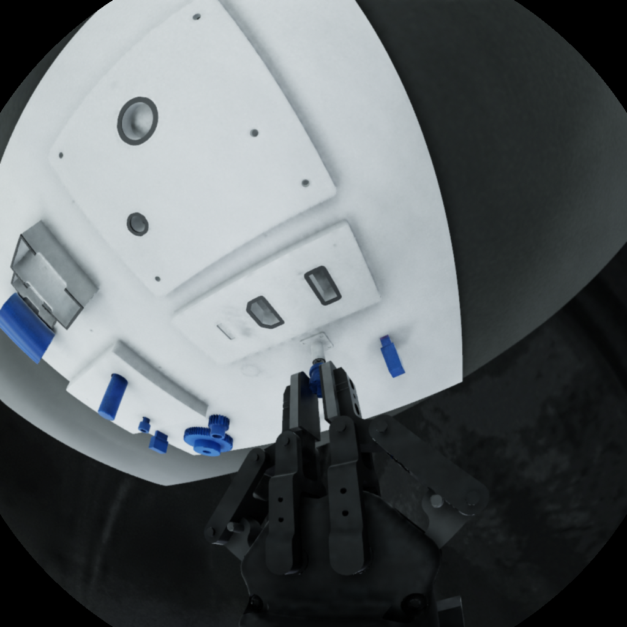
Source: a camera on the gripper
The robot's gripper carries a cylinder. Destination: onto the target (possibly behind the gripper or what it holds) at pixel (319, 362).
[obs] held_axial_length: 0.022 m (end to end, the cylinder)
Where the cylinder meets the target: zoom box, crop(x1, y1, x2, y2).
crop(280, 330, 380, 430)
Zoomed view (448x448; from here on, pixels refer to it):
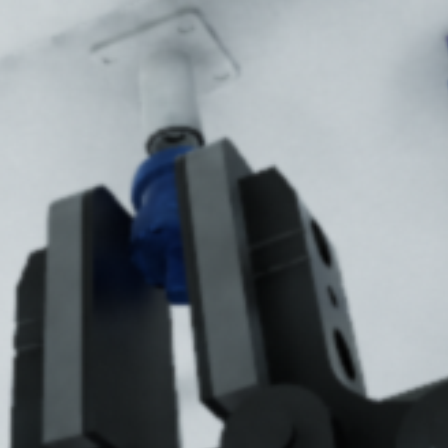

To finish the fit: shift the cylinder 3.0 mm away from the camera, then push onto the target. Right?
No. That move goes the wrong way. Tilt the cylinder's tail end 5° right and 13° away from the camera, pivoting on its leading end. Shift the cylinder 3.0 mm towards the camera. Then push it straight on.
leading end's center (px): [182, 183]
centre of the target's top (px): [175, 147]
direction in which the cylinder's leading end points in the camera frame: [0.03, -0.47, 0.88]
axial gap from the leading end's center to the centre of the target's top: 4.2 mm
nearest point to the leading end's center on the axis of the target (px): [178, 170]
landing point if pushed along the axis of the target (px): [179, 159]
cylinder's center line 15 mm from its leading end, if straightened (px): [192, 273]
